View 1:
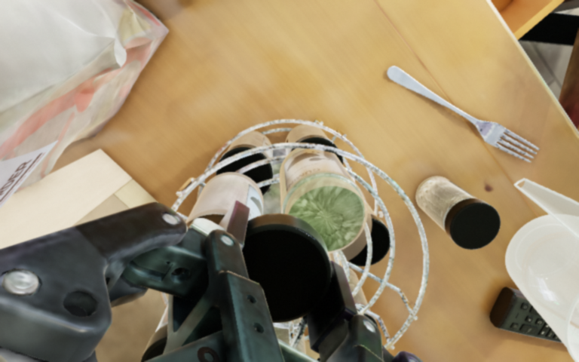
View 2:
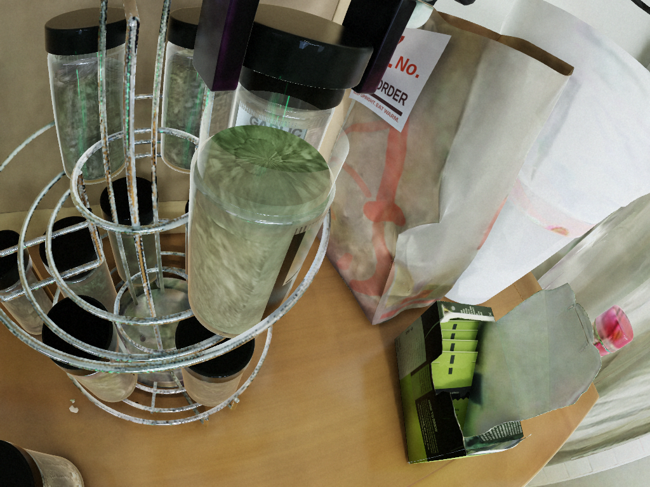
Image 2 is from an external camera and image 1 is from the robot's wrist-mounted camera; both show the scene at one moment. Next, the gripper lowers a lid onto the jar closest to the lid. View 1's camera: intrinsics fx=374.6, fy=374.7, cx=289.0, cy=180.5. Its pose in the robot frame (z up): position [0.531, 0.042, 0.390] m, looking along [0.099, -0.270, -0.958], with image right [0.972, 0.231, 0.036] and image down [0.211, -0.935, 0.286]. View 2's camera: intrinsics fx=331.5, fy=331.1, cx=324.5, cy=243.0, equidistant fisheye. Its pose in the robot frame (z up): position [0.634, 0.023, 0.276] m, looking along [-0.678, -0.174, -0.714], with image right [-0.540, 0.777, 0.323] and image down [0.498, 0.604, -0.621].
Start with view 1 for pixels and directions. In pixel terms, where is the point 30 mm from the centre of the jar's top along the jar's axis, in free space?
(334, 245)
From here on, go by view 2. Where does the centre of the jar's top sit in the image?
(268, 159)
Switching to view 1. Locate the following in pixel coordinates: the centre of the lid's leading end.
(276, 261)
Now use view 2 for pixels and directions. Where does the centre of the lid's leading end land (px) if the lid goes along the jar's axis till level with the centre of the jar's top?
(273, 116)
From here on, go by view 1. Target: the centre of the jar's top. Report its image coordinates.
(325, 217)
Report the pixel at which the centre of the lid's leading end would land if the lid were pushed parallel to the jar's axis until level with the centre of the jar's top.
(276, 239)
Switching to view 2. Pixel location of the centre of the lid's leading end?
(291, 57)
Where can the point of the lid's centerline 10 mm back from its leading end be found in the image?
(301, 28)
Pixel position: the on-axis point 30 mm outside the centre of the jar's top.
(297, 61)
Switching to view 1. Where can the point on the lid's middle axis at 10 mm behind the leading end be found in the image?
(276, 273)
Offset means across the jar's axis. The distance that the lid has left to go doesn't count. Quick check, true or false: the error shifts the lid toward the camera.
False
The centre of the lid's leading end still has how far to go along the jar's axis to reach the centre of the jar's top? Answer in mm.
22 mm
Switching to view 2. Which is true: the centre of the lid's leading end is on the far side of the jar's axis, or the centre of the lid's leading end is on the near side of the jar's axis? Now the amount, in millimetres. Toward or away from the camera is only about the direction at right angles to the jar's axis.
far side, 26 mm
